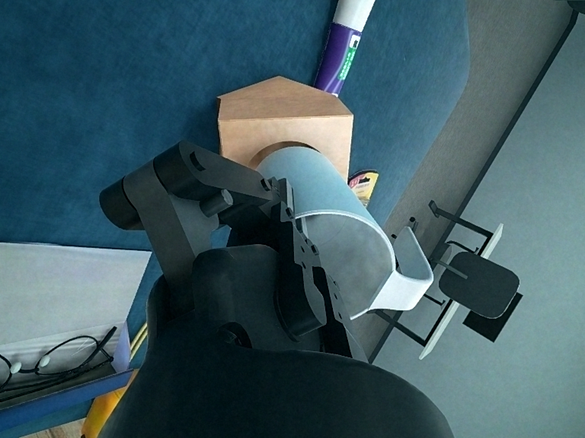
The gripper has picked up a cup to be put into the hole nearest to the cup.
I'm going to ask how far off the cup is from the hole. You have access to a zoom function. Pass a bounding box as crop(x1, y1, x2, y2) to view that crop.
crop(190, 90, 350, 250)
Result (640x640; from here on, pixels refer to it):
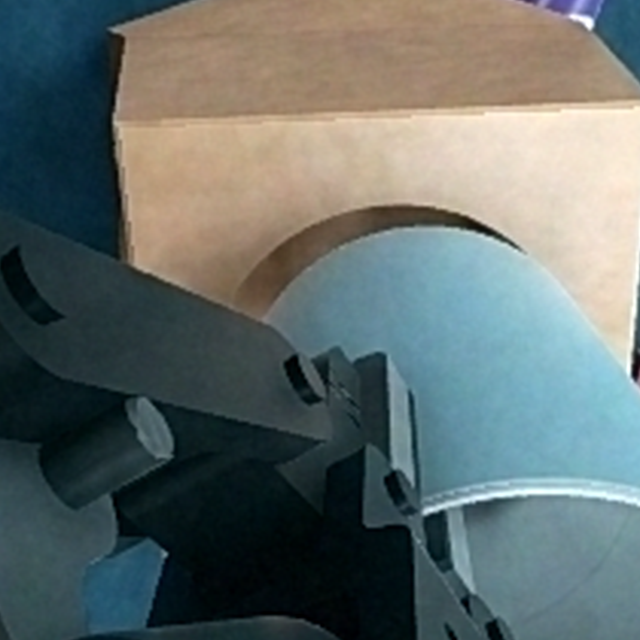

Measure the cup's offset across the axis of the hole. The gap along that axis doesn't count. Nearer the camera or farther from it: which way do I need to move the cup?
Farther from it.

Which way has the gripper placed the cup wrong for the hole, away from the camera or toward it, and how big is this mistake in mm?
Toward the camera, 3.5 mm.
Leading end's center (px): [418, 387]
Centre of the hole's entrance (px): [392, 376]
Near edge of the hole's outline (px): [347, 211]
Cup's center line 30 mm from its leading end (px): [439, 467]
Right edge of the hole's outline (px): [567, 329]
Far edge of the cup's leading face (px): [454, 525]
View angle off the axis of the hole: 28°
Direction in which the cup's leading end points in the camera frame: [-0.12, -0.53, 0.84]
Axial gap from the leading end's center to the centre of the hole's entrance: 1.35 cm
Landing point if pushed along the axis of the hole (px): [409, 355]
